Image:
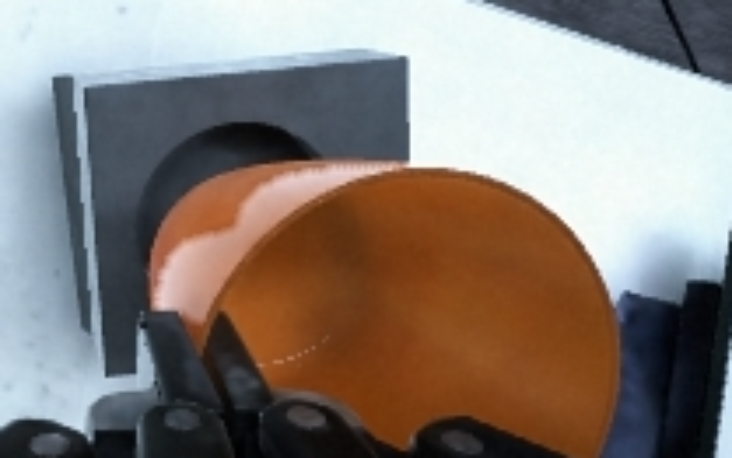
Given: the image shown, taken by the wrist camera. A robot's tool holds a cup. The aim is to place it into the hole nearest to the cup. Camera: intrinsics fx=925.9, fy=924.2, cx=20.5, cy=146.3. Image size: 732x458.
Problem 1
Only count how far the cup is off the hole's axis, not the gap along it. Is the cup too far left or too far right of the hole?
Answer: left

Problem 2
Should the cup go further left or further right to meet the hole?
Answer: right

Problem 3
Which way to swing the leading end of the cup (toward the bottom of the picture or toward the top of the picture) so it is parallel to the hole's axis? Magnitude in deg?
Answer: up, 1°

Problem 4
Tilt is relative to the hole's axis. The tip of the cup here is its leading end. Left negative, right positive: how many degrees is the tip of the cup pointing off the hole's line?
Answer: -5°

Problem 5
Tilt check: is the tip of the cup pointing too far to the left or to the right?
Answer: left

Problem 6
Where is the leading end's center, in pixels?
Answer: (243, 264)

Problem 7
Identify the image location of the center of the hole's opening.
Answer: (240, 225)

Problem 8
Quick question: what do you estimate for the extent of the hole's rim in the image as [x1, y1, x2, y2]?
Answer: [136, 122, 344, 324]

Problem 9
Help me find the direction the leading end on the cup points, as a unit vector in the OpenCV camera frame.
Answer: [-0.12, -0.16, 0.98]

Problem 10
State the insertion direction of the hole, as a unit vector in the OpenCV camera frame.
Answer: [-0.04, -0.18, 0.98]

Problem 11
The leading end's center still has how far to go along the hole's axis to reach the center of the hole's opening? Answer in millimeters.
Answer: Unclear at this size: probably 17 to 45 mm. A closer look would help.

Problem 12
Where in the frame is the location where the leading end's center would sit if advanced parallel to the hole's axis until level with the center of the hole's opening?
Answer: (217, 235)

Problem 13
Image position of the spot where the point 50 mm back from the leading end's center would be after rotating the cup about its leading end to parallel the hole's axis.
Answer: (311, 339)
